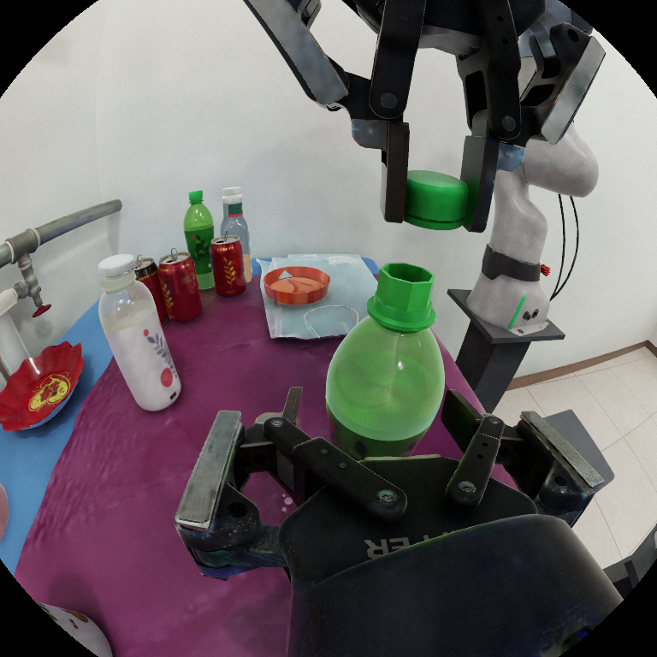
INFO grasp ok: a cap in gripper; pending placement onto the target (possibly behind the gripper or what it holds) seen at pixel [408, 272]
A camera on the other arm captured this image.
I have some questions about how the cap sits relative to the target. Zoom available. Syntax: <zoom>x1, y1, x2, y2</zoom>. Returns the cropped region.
<zoom>330, 160, 520, 350</zoom>
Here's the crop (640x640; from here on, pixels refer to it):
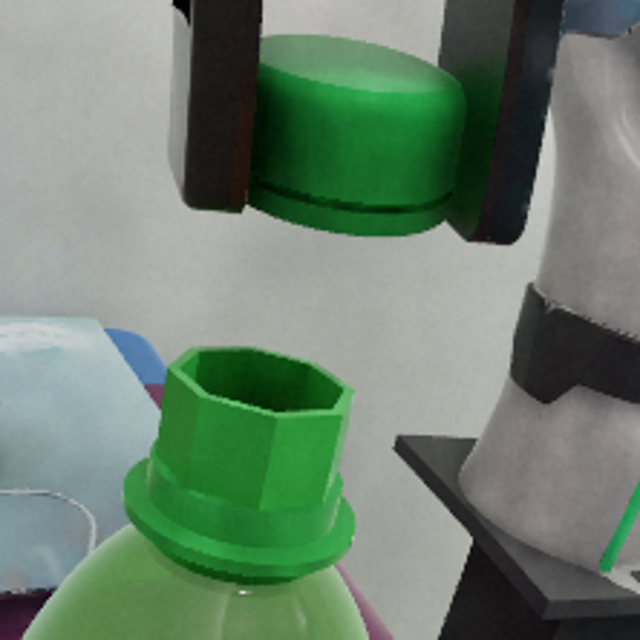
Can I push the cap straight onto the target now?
Not yet. Swing the cap's rear end 14.3° away from the viewer, pivoting on its bottom. Shift the cap 4.9 mm to the left and 8.2 mm toward the viewer. Then push it straight on.
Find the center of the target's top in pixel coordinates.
(262,378)
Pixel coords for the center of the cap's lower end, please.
(333,184)
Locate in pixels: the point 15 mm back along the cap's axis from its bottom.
(347,71)
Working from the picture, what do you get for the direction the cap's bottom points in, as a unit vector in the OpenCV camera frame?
[0.06, 0.68, 0.73]
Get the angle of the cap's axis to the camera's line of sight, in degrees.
68.2°
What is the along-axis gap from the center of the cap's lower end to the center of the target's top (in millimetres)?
24.7 mm
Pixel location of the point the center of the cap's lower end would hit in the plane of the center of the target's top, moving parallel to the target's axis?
(303,365)
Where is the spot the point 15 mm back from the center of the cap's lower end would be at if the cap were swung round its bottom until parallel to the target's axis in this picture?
(348,68)
